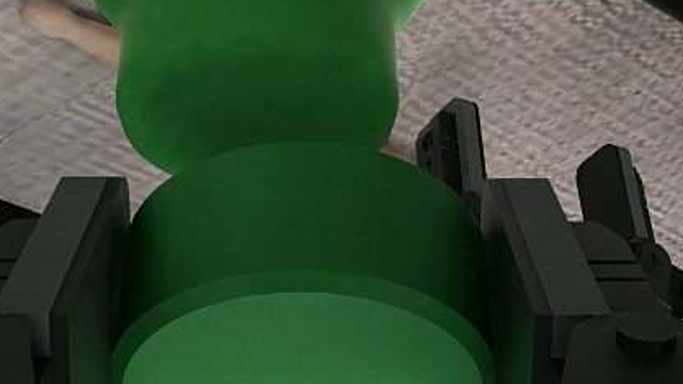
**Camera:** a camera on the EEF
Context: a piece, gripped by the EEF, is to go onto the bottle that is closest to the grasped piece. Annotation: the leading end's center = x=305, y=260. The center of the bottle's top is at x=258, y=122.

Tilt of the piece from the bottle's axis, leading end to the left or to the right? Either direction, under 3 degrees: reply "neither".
neither

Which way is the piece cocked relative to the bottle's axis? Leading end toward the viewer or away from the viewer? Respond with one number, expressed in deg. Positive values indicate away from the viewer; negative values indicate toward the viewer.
9

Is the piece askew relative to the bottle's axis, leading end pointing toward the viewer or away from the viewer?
away

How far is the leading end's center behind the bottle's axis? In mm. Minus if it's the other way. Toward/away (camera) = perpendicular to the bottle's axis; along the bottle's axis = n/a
0

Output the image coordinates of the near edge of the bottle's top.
x=256, y=38

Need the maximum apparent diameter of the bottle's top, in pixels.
278 px

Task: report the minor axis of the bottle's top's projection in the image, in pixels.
154 px

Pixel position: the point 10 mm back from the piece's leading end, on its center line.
x=304, y=336

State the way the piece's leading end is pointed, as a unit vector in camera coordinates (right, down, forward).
[0.00, -0.70, 0.72]

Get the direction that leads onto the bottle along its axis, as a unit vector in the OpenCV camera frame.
[-0.03, -0.80, 0.60]

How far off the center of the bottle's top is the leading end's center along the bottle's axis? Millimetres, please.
18 mm

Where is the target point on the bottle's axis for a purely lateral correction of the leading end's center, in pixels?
x=257, y=260

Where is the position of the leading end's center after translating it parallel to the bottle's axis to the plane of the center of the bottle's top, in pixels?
x=303, y=122

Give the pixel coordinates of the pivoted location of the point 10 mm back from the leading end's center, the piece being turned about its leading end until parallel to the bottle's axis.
x=306, y=343

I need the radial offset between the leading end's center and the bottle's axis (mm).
5 mm
